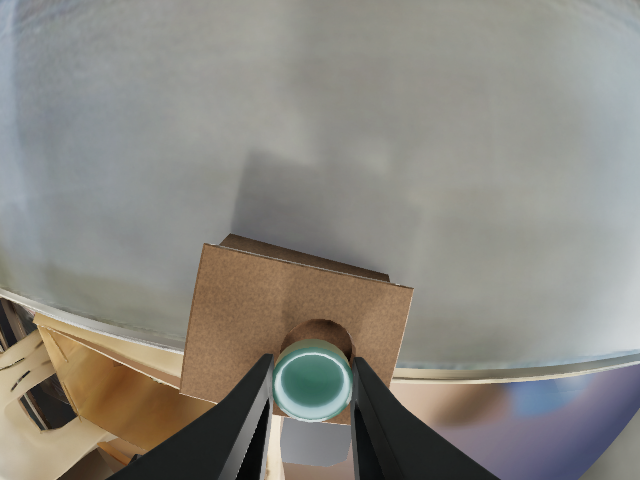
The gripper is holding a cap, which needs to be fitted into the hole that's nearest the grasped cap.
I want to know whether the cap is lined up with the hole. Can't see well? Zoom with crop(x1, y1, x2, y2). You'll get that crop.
crop(220, 270, 390, 440)
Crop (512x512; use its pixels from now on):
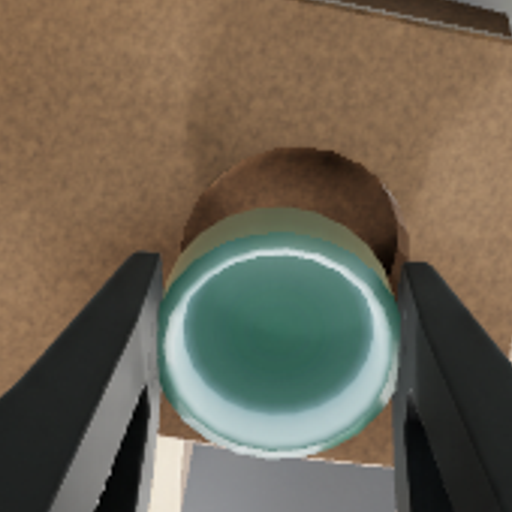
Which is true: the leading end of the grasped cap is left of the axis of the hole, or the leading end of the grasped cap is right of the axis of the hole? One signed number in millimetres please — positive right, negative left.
-4.4
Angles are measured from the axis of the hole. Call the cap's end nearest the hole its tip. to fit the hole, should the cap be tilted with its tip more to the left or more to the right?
left
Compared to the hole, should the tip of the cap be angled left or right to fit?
Left.
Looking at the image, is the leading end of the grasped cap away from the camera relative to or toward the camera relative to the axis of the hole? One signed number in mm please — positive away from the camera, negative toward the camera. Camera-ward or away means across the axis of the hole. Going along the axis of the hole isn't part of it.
3.5
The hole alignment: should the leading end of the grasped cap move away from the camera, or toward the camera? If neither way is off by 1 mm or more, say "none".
toward
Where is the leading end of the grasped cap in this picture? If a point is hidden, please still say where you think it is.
[277, 316]
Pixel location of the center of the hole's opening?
[296, 258]
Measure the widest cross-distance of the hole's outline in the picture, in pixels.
231 px
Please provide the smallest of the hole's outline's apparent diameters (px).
214 px
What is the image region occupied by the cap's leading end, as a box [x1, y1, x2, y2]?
[161, 206, 393, 417]
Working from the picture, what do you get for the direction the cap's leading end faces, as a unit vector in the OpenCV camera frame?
[-0.03, 0.05, 1.00]
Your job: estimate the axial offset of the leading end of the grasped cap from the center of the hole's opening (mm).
8.7 mm
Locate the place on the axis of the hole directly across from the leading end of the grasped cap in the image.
[304, 280]
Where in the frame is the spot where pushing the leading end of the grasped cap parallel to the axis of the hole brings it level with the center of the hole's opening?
[271, 292]
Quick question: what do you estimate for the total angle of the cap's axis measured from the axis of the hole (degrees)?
5°
